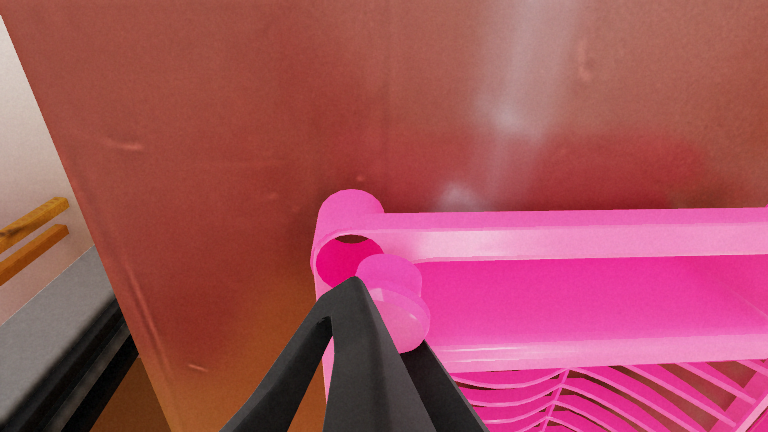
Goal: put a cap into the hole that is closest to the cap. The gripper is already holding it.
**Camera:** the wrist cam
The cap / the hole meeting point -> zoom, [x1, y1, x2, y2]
[280, 150, 490, 360]
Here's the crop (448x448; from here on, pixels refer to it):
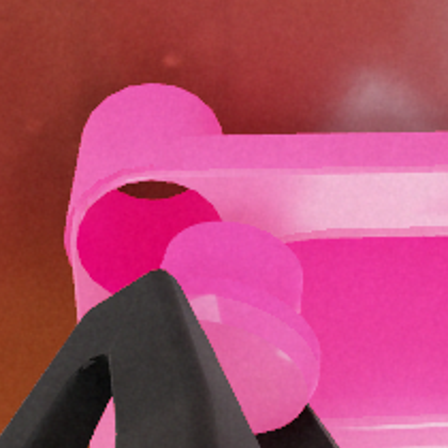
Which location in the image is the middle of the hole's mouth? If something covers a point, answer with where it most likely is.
(151, 243)
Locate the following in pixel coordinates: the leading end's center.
(233, 270)
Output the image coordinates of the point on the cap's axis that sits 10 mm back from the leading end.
(221, 322)
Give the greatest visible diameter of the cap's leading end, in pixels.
140 px
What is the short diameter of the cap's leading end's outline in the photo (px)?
91 px
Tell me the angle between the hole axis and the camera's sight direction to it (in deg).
37°
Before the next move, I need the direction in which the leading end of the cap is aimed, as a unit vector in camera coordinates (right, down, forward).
[0.18, -0.63, 0.76]
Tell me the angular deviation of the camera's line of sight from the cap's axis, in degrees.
50°
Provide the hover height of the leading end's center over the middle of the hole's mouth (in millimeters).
4.7 mm
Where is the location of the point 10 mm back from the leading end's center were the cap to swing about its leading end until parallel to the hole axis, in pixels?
(239, 314)
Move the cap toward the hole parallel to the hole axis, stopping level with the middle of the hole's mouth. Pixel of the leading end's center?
(230, 252)
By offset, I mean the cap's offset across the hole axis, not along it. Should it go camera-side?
Yes.
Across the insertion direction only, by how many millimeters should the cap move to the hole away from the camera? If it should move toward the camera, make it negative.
-2.9 mm
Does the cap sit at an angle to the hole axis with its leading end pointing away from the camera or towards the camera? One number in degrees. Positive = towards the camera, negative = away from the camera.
11
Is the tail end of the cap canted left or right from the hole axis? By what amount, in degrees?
Left, 15°
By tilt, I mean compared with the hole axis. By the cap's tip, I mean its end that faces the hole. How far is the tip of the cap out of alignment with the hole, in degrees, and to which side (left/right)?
15 degrees, right
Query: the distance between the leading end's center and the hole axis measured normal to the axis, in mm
12.9 mm
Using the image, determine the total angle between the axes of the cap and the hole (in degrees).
18°
